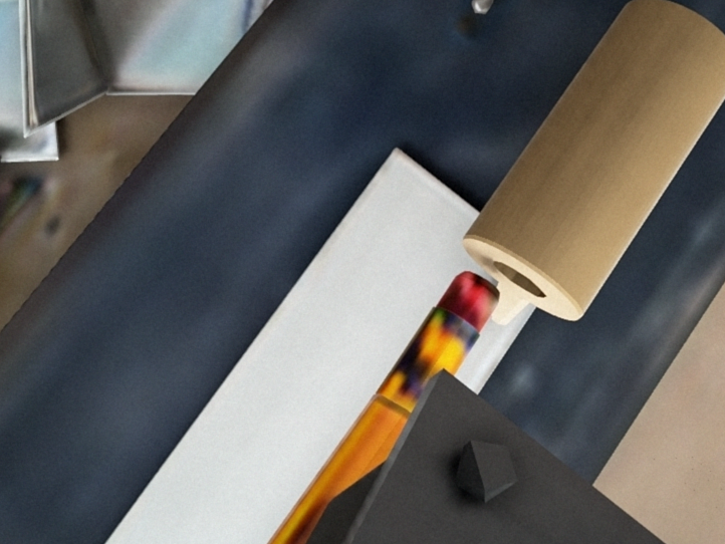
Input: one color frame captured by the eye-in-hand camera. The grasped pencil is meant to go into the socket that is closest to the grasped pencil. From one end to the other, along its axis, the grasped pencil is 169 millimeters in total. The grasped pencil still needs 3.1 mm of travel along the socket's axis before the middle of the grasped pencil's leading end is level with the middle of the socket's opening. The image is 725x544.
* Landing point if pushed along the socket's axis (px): [494, 265]
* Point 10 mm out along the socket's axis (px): [482, 335]
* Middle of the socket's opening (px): [519, 279]
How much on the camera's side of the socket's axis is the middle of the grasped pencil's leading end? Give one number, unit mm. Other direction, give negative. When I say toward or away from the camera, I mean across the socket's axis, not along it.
-1.5
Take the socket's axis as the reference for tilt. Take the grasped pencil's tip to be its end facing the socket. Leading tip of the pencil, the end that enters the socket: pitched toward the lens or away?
Away
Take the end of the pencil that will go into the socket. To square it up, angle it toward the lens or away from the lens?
Toward the lens
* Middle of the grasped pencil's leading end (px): [483, 282]
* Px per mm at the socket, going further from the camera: 1.4
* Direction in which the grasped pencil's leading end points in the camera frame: [0.57, -0.77, 0.30]
